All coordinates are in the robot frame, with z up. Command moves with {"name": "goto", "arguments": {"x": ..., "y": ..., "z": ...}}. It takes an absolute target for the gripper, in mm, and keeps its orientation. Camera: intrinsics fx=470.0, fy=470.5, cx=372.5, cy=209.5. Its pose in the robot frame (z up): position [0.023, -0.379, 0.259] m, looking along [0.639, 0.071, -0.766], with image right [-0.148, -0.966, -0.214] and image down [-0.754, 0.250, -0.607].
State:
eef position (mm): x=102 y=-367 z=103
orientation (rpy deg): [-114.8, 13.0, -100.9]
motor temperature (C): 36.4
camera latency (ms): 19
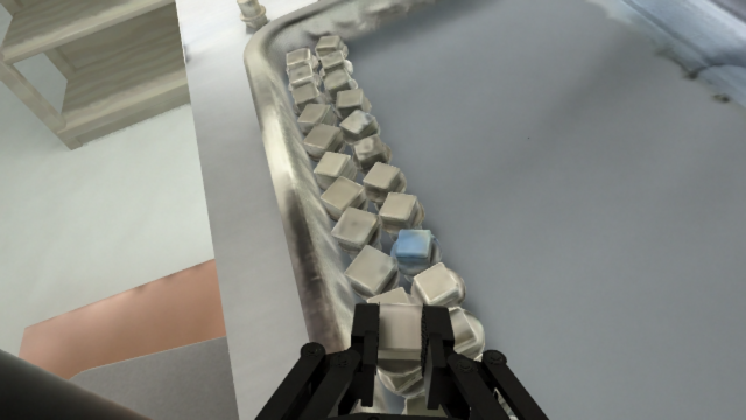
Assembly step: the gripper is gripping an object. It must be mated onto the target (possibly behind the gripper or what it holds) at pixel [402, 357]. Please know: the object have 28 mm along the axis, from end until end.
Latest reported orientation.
[-114.8, 13.0, -100.9]
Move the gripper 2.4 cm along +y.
{"name": "goto", "arguments": {"x": 102, "y": -343, "z": 103}}
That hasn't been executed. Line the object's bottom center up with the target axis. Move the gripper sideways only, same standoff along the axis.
{"name": "goto", "arguments": {"x": 106, "y": -368, "z": 103}}
